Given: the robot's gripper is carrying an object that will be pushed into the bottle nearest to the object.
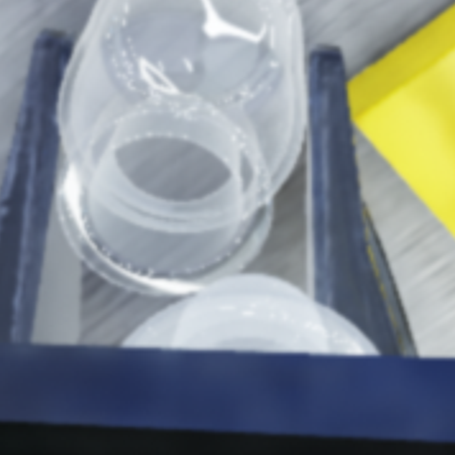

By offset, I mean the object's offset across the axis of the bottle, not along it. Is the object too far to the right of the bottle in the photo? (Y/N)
Y
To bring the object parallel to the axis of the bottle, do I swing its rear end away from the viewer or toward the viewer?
Away
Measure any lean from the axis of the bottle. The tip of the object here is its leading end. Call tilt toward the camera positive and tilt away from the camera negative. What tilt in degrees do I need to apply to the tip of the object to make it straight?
+5°
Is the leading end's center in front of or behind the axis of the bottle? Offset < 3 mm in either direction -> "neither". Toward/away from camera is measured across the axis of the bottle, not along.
Behind
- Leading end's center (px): (250,339)
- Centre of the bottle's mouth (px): (164,207)
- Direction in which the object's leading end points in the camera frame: [-0.02, -0.30, 0.95]
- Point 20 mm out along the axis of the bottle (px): (149,281)
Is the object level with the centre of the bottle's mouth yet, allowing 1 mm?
No
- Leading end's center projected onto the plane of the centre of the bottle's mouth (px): (253,278)
